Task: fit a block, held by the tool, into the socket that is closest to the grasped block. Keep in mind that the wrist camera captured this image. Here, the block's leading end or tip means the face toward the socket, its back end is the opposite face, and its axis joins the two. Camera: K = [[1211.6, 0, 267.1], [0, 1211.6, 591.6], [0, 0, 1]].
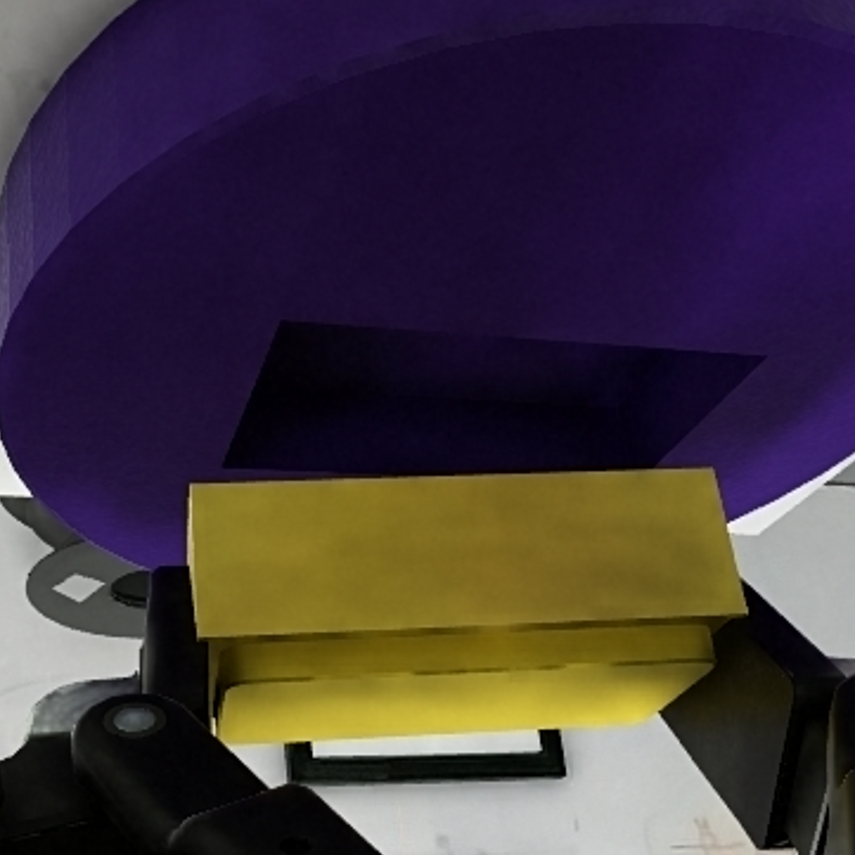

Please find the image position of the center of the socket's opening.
x=483, y=414
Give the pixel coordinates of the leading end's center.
x=430, y=532
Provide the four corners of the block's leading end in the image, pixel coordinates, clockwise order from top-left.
x=189, y=483, x=713, y=467, x=623, y=571, x=186, y=588
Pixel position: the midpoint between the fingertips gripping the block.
x=424, y=605
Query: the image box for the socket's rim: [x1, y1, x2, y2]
[221, 320, 768, 484]
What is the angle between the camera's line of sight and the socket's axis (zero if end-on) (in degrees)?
60
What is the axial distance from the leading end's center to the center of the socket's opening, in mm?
17.7
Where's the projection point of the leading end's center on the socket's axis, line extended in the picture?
x=505, y=528
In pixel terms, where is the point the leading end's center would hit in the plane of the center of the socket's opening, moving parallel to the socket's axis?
x=412, y=417
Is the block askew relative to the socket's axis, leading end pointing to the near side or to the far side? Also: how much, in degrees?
1 degree to the near side
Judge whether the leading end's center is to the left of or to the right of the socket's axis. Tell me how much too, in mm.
9.6 mm left
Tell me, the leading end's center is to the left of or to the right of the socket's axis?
left
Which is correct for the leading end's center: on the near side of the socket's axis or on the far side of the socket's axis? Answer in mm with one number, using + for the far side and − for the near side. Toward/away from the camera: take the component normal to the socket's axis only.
-2.9
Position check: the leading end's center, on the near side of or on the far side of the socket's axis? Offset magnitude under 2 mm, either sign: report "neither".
near side
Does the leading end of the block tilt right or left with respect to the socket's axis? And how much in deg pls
1 degree right
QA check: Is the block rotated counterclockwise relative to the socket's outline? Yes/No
Yes
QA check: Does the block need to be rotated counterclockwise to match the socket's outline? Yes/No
No
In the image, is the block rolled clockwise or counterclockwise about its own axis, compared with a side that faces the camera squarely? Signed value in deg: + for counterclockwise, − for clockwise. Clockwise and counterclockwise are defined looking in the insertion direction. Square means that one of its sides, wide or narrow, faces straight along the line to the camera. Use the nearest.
-15
